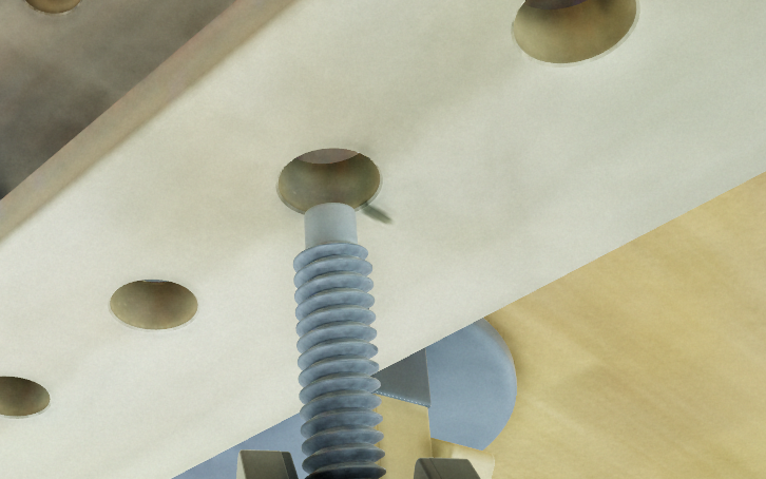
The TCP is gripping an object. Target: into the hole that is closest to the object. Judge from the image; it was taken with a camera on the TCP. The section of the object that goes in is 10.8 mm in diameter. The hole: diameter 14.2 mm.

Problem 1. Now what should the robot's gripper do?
Tilt the object's tail end 14 degrees closer to the camera, pivoting on its leading end. Move the object 2 mm closer to the camera. Then slide it straight in.

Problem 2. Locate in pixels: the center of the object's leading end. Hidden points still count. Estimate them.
(329, 212)

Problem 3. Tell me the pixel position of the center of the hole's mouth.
(329, 183)

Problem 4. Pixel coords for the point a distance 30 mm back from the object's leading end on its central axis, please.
(340, 414)

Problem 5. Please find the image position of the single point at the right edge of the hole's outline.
(380, 179)

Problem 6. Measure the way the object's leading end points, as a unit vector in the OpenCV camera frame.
[-0.01, -0.95, 0.32]

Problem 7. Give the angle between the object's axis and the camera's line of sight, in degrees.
65 degrees

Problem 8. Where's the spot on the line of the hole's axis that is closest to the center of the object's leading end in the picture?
(330, 204)

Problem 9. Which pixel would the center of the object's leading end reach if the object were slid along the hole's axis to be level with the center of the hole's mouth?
(328, 191)

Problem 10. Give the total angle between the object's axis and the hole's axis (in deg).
14 degrees
